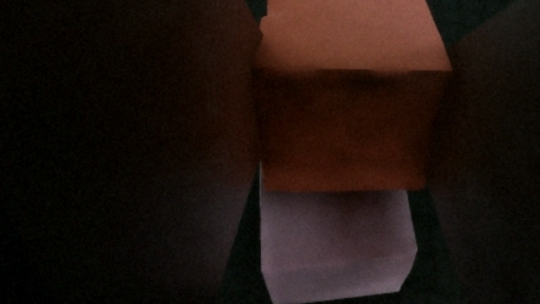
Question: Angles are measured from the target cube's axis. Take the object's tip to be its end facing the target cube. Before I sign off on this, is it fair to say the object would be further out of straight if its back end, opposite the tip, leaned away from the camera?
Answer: Yes
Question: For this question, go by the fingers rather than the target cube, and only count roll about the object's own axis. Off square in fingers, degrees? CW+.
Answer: -2°
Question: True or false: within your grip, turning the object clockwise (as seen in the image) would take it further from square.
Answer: False
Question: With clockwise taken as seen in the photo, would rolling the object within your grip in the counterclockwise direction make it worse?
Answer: Yes
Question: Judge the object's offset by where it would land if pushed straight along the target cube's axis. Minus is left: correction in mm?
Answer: -1.8 mm
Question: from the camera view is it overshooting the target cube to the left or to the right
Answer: to the right
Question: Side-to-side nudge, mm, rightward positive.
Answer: -1.8 mm
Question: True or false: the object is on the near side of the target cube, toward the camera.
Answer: False
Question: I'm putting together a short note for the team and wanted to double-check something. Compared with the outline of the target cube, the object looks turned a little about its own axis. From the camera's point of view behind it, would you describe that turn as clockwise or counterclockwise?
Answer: Clockwise
